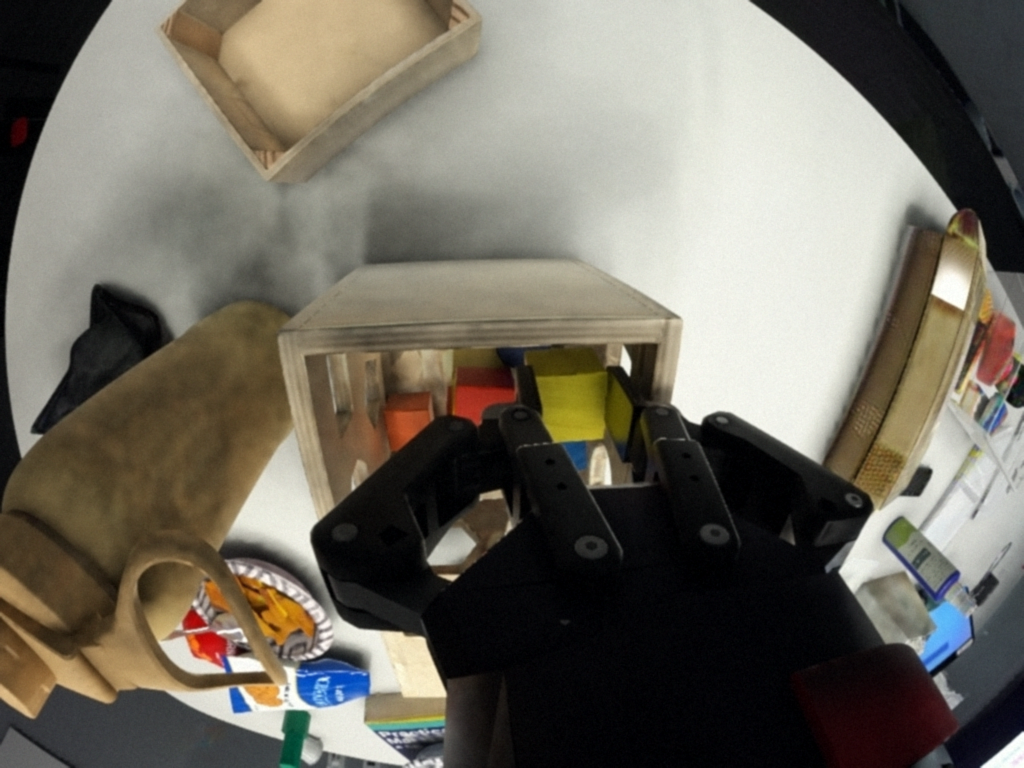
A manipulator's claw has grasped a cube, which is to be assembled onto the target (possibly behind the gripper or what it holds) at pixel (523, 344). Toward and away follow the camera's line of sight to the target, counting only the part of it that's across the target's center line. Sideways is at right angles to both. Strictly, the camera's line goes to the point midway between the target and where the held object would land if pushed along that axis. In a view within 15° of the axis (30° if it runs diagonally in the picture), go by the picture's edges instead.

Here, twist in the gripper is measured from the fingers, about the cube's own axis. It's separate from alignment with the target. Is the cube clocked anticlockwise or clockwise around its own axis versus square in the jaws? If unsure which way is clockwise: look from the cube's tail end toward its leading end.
anticlockwise

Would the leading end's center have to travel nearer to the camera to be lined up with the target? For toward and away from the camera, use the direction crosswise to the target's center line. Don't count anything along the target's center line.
yes

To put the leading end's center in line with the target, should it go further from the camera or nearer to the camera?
nearer
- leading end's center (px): (558, 379)
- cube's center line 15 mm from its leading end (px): (563, 395)
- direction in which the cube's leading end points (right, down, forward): [-0.04, -0.42, 0.91]
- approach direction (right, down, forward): [-0.11, -0.40, 0.91]
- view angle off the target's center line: 20°
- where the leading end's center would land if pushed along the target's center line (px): (543, 350)
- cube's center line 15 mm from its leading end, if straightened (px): (566, 394)
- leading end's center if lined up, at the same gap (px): (535, 372)
